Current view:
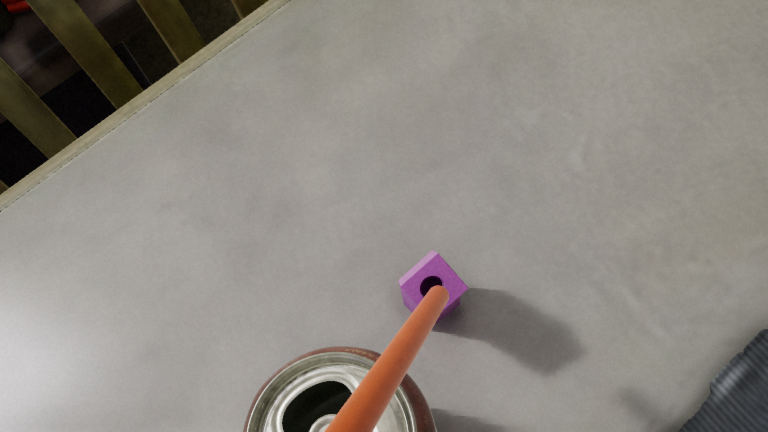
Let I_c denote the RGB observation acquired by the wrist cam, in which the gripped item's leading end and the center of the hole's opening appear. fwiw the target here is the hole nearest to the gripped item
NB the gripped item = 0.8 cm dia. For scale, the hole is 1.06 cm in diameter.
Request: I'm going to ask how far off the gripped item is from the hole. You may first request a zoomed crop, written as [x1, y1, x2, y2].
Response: [370, 250, 470, 350]
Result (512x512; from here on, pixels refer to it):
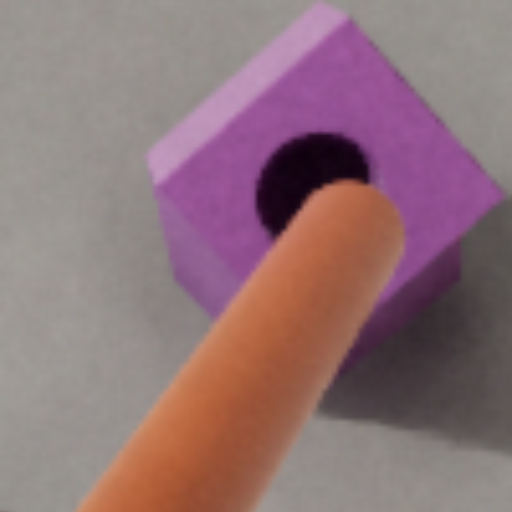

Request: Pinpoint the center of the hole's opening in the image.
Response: (321, 197)

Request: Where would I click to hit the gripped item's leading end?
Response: (351, 234)

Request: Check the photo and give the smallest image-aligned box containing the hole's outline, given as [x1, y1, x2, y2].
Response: [255, 132, 386, 263]

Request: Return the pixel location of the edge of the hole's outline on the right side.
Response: (386, 197)

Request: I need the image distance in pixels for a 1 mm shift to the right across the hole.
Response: 12.3

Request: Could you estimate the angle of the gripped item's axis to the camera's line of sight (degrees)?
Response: 15

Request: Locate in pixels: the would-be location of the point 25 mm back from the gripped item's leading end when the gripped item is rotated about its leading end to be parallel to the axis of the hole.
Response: (382, 273)

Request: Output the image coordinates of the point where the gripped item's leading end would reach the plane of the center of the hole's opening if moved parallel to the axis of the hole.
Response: (319, 194)

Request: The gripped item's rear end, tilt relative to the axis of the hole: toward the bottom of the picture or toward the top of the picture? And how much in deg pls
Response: 7° down

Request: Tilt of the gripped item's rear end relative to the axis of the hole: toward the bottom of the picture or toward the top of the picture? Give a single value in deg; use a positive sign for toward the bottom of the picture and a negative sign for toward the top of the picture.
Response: 7

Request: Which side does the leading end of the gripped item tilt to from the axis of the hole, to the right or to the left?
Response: right

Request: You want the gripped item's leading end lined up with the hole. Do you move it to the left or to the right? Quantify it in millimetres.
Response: 0 mm
